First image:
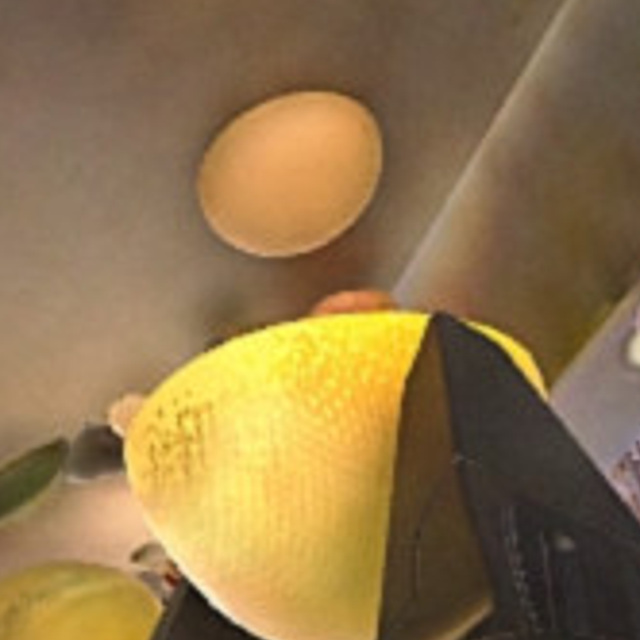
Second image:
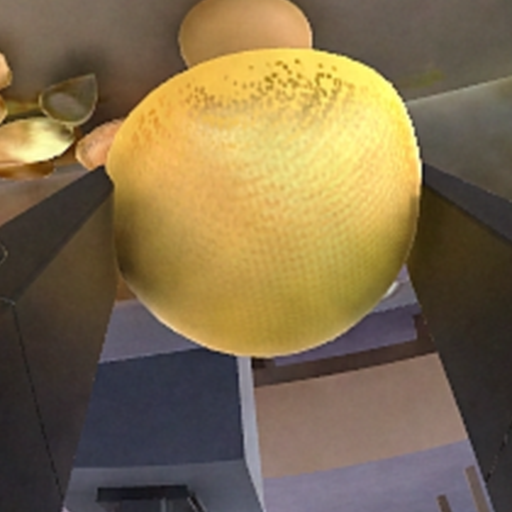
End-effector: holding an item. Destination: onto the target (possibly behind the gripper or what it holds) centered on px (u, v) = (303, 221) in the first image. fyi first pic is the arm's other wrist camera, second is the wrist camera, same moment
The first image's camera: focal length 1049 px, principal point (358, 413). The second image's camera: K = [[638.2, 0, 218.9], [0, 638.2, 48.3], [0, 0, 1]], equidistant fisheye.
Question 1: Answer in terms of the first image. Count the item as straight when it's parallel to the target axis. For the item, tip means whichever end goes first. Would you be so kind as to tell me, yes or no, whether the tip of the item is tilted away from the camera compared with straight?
No
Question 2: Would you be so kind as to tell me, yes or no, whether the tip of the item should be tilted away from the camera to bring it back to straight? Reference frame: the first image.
Yes
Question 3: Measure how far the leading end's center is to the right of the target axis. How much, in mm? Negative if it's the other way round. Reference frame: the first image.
-2.1
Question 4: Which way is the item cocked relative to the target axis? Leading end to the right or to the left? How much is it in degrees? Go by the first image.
0.5 deg left
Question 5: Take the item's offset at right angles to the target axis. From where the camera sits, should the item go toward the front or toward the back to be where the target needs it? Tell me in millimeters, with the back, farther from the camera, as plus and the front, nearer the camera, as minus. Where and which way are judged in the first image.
+1.3 mm
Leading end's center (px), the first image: (345, 431)
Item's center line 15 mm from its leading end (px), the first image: (371, 527)
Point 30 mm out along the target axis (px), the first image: (343, 367)
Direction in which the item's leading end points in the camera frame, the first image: [-0.24, -0.84, 0.49]
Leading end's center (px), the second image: (268, 187)
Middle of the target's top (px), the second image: (250, 67)
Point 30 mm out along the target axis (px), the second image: (263, 153)
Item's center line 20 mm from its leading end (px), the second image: (275, 279)
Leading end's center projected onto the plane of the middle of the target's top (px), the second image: (248, 59)
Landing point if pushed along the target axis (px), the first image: (289, 219)
